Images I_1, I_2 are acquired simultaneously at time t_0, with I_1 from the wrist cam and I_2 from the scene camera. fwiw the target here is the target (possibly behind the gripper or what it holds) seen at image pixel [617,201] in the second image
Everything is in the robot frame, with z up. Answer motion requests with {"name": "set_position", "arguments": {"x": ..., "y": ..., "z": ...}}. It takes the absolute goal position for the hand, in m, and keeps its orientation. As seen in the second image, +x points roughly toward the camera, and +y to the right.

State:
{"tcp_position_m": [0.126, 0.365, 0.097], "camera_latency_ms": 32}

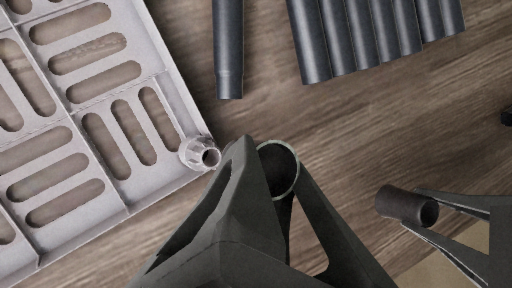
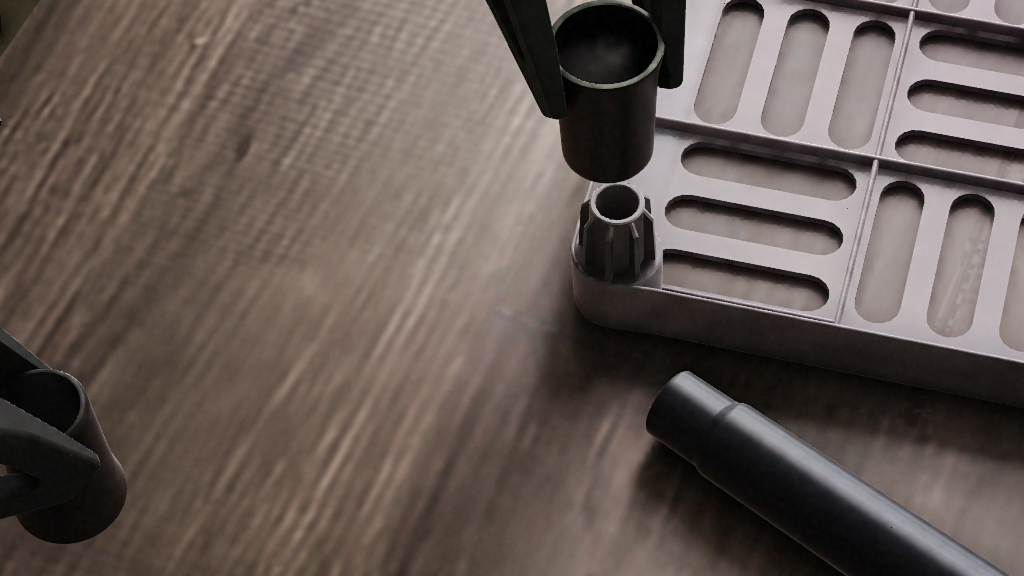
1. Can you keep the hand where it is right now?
{"name": "set_position", "arguments": {"x": 0.126, "y": 0.365, "z": 0.097}}
